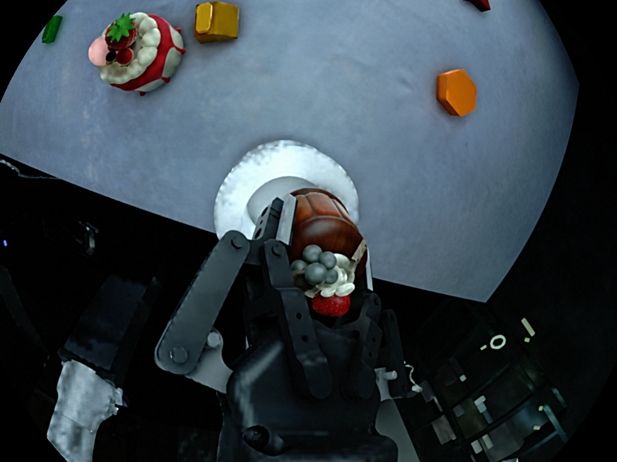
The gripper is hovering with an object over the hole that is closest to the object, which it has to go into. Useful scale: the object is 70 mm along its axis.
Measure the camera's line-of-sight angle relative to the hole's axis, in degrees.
25

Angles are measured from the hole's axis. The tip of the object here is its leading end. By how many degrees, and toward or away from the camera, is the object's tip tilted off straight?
2 degrees, away from the camera.

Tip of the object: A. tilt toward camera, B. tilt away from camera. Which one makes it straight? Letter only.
A

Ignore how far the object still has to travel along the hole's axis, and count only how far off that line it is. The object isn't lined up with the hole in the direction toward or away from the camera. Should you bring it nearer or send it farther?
Nearer

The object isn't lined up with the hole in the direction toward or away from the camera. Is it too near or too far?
Too far

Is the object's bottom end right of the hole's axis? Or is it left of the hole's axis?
right

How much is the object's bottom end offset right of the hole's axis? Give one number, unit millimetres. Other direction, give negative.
12

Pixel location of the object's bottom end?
x=308, y=230

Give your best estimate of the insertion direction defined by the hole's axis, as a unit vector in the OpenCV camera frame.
[-0.17, -0.45, 0.88]

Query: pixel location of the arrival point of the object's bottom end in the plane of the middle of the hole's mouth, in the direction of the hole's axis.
x=307, y=228

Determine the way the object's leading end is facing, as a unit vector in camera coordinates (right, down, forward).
[-0.22, -0.41, 0.89]

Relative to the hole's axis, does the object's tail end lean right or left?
right

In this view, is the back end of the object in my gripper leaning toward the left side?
No

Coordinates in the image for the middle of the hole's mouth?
x=288, y=221

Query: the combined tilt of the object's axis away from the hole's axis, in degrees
4
